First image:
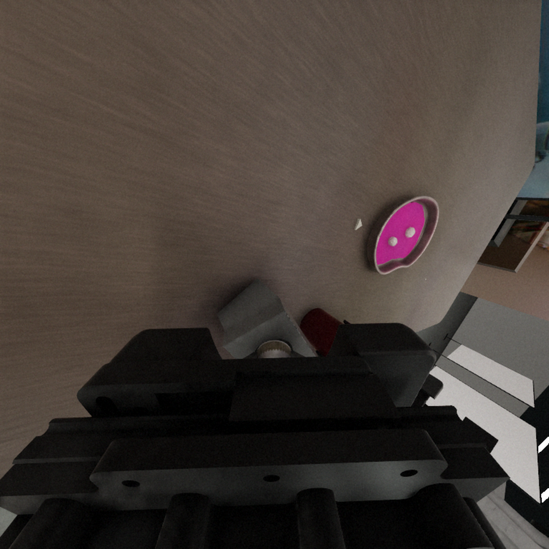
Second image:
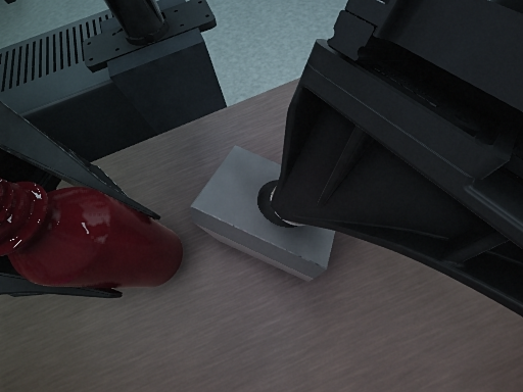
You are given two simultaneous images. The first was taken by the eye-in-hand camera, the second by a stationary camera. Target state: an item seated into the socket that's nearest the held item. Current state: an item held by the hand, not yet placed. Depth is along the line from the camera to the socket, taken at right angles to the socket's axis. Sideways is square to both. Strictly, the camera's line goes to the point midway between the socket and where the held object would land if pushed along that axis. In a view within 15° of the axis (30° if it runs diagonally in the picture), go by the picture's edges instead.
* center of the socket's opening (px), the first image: (273, 354)
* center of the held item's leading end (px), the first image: (274, 353)
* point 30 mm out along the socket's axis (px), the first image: (280, 386)
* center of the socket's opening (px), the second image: (284, 202)
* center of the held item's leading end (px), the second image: (293, 204)
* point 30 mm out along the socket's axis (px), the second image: (300, 172)
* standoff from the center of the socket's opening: 4.0 mm
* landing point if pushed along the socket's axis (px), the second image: (291, 208)
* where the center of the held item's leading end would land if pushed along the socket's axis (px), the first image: (273, 349)
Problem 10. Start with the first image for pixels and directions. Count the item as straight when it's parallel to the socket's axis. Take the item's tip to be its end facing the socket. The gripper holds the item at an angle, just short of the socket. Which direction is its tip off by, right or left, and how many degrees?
Right, 8 degrees
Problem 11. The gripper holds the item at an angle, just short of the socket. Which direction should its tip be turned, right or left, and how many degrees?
Left, 8 degrees
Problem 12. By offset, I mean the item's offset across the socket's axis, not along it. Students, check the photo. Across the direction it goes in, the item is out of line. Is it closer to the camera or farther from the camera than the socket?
Closer
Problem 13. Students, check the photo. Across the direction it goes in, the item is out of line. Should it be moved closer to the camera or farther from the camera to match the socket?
Farther
